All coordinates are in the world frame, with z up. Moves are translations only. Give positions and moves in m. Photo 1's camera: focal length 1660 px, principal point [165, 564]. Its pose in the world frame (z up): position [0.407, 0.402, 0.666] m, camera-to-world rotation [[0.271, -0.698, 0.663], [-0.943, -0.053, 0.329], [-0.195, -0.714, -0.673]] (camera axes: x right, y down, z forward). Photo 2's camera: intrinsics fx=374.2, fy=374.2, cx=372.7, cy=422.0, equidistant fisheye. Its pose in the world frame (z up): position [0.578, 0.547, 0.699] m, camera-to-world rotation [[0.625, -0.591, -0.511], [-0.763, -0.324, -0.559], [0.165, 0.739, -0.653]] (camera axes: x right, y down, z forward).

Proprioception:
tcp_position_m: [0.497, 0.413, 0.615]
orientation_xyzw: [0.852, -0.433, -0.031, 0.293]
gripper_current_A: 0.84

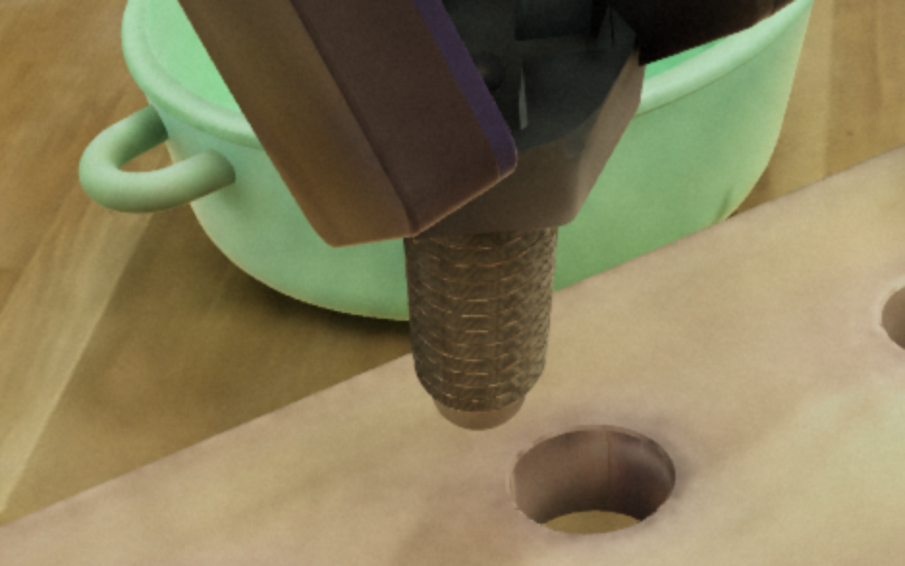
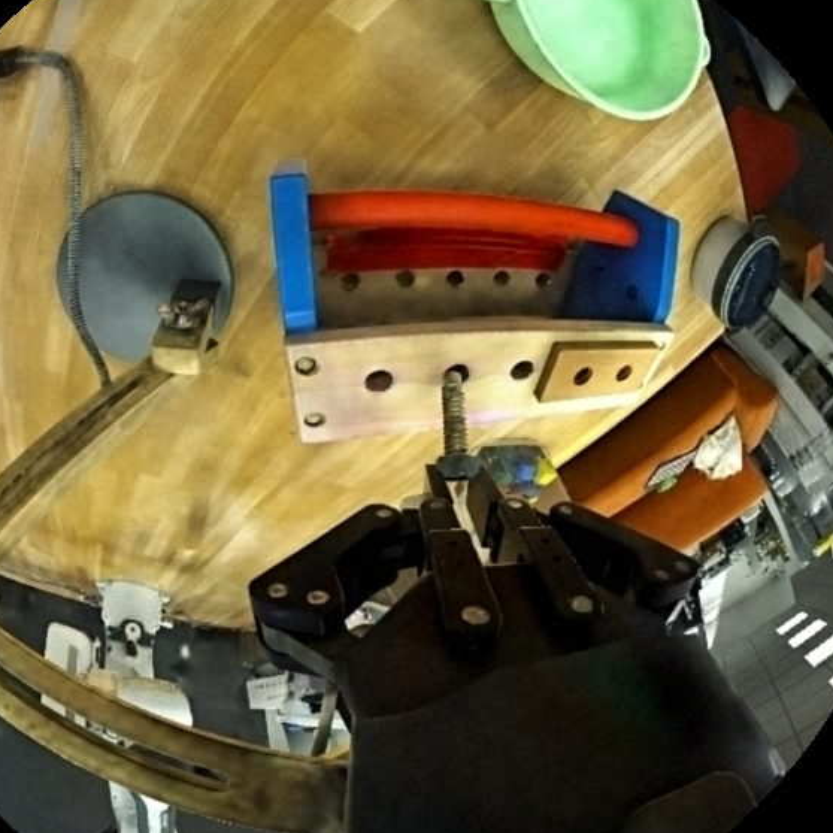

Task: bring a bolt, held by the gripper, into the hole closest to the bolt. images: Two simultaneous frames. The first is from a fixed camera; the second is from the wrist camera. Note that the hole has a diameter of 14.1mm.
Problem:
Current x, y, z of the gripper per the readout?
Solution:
[0.497, 0.413, 0.615]
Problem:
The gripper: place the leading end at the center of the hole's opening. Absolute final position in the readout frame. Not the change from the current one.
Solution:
[0.495, 0.403, 0.607]
